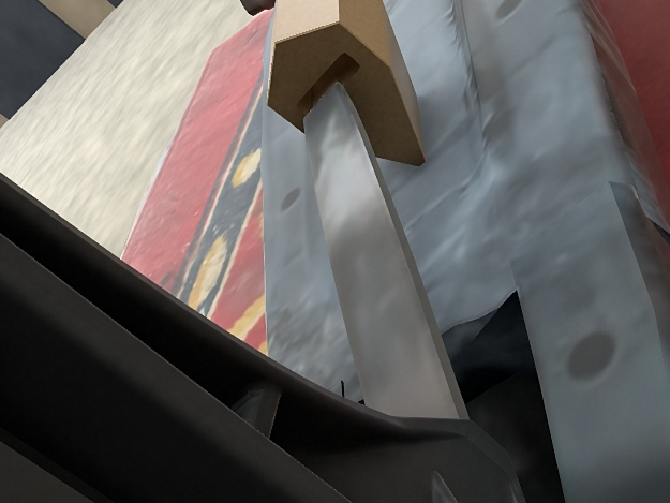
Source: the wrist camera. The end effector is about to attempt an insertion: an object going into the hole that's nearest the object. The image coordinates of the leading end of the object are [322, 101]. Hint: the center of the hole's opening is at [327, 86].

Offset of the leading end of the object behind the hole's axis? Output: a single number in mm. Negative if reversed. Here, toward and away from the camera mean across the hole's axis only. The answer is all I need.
2.6
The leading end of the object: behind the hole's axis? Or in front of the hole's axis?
behind
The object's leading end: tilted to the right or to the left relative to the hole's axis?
left
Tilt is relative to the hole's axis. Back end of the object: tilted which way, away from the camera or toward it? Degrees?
Away from the camera, 6°
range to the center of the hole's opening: 26.2 cm
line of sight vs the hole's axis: 26°
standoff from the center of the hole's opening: 3.8 mm
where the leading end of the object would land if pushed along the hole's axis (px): [322, 95]
